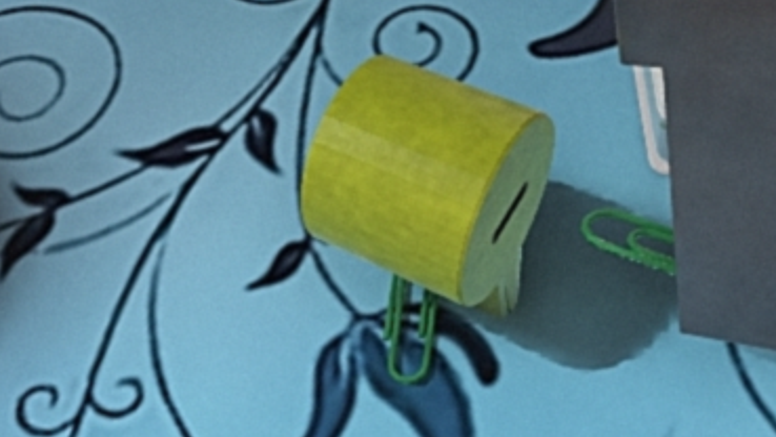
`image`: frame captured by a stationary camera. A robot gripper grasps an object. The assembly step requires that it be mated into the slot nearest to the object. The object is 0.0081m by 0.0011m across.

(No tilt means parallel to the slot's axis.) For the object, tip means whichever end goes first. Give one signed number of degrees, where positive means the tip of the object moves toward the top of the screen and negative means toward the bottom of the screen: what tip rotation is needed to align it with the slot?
2.3
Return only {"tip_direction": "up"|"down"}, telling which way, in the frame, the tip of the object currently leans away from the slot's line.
{"tip_direction": "down"}
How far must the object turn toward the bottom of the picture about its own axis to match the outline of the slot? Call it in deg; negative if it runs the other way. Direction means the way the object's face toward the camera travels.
18.3
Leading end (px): (583, 219)
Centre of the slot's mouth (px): (510, 212)
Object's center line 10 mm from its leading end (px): (654, 244)
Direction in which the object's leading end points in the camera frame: [-0.86, -0.34, 0.38]
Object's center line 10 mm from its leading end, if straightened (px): (653, 247)
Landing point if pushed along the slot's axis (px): (515, 192)
